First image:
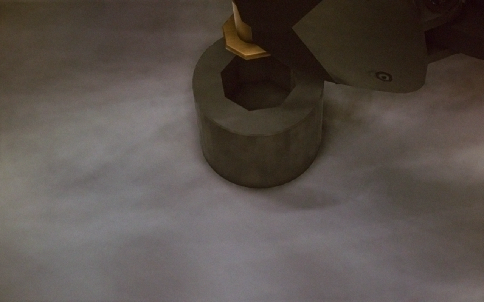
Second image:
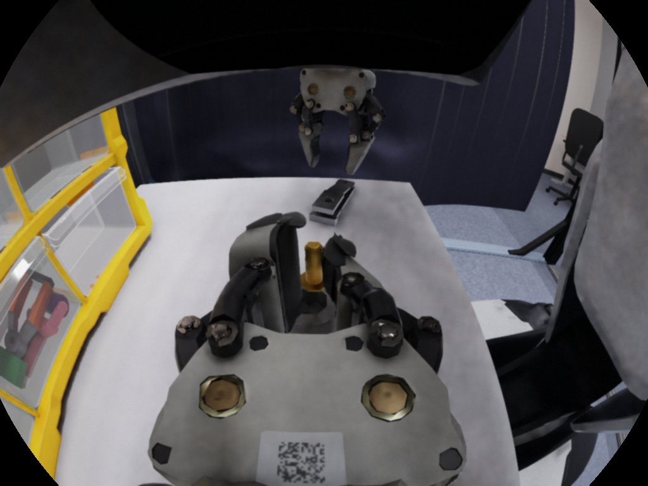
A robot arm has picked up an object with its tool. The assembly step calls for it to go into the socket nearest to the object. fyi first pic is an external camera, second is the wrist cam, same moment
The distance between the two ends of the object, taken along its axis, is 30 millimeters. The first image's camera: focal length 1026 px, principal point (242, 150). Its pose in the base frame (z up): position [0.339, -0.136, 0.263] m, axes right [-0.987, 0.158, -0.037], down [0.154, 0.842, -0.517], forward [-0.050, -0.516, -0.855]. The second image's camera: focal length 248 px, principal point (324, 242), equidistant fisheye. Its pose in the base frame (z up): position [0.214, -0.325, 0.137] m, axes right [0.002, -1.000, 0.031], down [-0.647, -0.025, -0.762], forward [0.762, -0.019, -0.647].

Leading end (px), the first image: (254, 34)
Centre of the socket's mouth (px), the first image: (258, 79)
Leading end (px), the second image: (314, 281)
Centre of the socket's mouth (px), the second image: (310, 300)
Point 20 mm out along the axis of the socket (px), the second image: (310, 281)
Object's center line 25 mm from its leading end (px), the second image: (313, 250)
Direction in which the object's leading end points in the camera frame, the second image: [-0.01, 0.79, 0.61]
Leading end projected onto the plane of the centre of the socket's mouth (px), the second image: (314, 300)
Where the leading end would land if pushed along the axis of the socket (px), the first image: (255, 72)

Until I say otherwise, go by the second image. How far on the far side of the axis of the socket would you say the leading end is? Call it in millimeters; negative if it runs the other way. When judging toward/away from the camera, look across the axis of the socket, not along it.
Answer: 0

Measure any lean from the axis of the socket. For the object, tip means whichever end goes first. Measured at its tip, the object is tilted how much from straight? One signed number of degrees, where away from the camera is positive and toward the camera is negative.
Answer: -3°

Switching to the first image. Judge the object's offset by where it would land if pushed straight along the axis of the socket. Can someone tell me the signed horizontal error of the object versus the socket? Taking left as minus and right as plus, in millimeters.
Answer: -1 mm

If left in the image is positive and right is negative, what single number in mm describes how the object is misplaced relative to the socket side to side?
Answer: +1 mm
